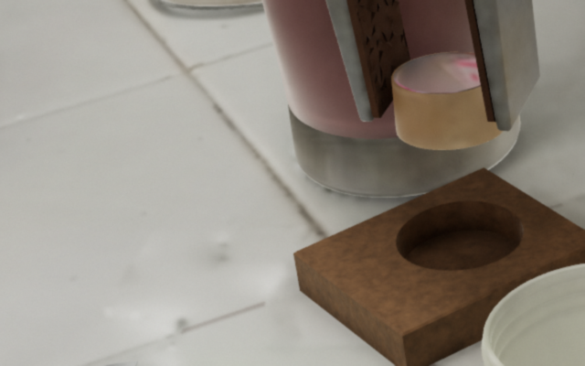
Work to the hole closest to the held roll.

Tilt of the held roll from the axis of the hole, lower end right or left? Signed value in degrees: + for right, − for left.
-1
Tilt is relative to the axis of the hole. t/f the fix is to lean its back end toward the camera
true
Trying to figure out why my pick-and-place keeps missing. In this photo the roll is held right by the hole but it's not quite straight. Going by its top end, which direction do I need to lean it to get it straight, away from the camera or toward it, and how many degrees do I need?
Toward the camera, 4°
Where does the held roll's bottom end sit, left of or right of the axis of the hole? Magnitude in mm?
right, 2.0 mm
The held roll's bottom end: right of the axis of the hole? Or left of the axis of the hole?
right
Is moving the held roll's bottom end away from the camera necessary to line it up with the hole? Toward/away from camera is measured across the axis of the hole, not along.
no
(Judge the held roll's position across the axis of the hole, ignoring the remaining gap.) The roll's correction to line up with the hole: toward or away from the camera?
Toward
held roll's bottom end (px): (453, 125)
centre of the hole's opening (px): (460, 234)
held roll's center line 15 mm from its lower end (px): (448, 76)
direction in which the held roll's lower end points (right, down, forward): [0.13, 0.89, 0.43]
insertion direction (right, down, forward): [0.15, 0.86, 0.49]
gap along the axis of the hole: 33.4 mm
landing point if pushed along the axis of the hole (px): (466, 226)
